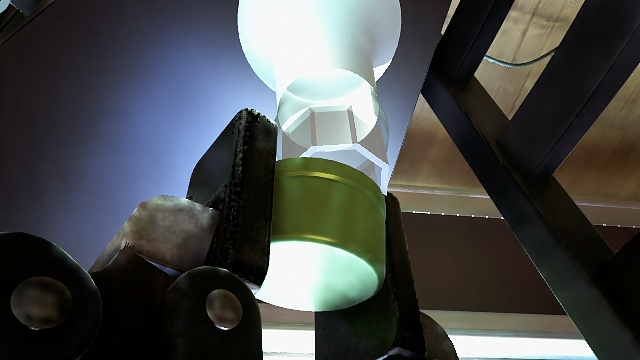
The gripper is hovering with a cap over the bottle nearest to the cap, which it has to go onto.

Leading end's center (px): (313, 203)
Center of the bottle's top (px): (335, 184)
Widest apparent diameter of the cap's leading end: 145 px
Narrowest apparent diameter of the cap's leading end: 84 px
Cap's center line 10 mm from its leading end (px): (307, 249)
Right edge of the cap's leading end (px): (385, 206)
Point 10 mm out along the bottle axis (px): (339, 222)
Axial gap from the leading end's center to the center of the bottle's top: 5.5 mm
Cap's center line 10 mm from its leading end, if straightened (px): (315, 245)
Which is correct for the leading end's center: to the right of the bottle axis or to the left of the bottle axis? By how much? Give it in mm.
4.7 mm left
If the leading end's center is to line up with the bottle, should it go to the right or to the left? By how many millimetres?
4.7 mm right
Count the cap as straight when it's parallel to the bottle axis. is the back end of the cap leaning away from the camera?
yes
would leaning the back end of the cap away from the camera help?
no
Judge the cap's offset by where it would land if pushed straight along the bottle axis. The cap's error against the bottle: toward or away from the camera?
Toward
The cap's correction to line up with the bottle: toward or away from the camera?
Away
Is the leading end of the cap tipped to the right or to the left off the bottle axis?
Right
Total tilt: 10.7°
